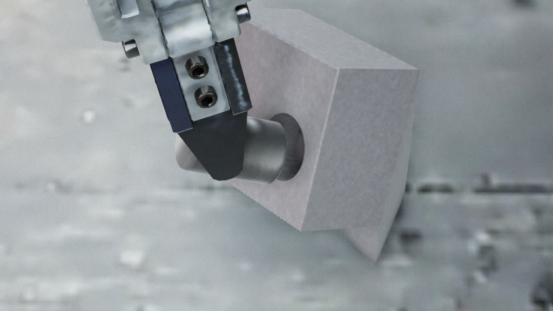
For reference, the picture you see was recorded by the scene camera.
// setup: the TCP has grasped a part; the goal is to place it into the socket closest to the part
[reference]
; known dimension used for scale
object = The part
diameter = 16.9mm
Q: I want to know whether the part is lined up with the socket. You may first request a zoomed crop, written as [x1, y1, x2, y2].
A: [230, 80, 370, 220]
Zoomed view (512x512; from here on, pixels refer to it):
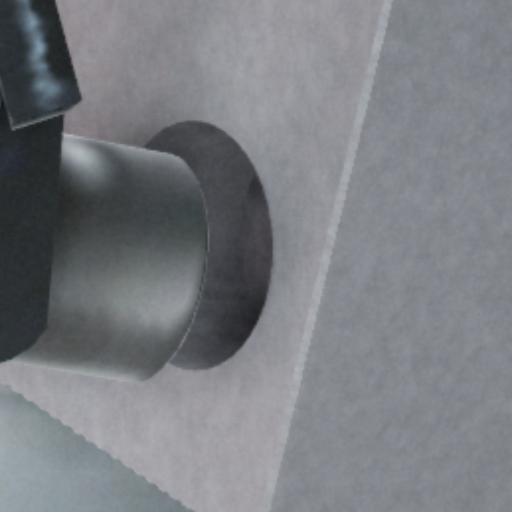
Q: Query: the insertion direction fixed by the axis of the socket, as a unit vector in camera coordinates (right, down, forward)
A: [0.78, -0.02, 0.63]
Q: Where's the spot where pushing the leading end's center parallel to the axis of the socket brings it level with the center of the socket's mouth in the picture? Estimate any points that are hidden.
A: [233, 267]
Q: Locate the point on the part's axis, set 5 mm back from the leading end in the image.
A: [96, 258]
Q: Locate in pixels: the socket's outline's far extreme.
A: [114, 247]
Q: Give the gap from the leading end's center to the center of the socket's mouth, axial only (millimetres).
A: 7
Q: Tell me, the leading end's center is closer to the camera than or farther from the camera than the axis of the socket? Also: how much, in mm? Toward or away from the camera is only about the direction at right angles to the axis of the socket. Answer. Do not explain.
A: 5 mm closer
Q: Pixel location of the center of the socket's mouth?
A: [192, 245]
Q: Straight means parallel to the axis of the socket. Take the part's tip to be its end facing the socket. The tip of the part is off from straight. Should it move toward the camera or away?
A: away
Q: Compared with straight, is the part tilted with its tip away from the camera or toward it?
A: It's tilted with its tip toward the camera.
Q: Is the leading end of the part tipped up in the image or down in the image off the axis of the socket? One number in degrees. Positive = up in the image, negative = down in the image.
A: -10
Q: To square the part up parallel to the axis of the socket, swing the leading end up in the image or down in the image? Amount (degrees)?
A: 10 deg up
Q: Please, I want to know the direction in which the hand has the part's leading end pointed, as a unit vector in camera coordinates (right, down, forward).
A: [0.88, 0.16, 0.45]
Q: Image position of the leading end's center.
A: [156, 269]
